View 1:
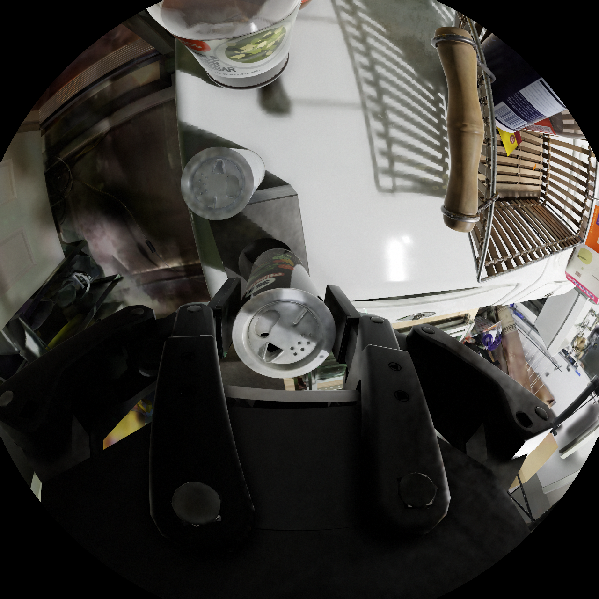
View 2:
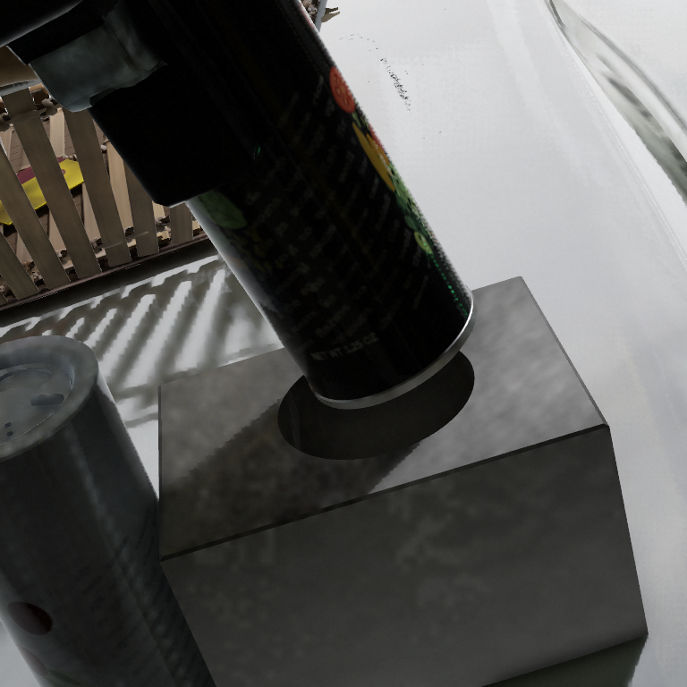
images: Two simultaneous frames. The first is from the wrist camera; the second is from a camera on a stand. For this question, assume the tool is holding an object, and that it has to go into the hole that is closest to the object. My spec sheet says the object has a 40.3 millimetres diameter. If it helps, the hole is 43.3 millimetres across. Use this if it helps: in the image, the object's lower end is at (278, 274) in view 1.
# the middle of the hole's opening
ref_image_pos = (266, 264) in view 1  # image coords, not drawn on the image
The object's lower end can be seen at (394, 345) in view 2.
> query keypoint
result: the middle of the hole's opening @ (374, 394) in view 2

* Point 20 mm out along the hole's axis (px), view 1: (266, 277)
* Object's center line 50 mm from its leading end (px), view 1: (280, 298)
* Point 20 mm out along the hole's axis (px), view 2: (350, 317)
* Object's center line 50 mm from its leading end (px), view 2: (275, 157)
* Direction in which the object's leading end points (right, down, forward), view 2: [0.49, 0.74, 0.46]
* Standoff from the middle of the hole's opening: 6 mm
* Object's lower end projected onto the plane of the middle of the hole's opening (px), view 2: (400, 368)
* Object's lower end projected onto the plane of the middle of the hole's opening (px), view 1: (277, 270)
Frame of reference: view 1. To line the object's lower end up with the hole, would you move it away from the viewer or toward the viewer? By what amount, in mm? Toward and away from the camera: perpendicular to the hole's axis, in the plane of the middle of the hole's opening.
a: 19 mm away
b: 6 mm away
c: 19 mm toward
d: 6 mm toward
d
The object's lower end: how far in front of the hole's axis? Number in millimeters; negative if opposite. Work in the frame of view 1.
-6
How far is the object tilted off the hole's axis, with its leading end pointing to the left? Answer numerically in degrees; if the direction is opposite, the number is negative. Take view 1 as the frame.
-1
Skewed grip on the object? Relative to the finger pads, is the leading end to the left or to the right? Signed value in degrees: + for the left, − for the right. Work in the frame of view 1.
2
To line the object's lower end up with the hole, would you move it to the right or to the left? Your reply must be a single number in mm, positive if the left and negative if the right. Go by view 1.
8
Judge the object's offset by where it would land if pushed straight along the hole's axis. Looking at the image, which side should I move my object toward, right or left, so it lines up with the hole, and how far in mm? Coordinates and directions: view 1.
Left, 8 mm
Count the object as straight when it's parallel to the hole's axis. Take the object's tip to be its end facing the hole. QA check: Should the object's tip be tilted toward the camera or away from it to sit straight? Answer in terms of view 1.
The tip should be tilted 14° toward the camera.
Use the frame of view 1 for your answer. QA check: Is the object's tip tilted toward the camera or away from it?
The tip is tilted 14° away from the camera.
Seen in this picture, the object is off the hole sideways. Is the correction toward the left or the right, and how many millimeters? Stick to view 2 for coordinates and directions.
Toward the left, 7 mm
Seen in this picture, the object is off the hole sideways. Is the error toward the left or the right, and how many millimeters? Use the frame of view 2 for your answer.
Toward the right, 7 mm
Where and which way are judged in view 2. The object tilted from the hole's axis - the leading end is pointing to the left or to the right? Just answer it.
Right
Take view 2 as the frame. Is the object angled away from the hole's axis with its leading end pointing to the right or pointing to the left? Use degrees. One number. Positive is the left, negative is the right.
-14
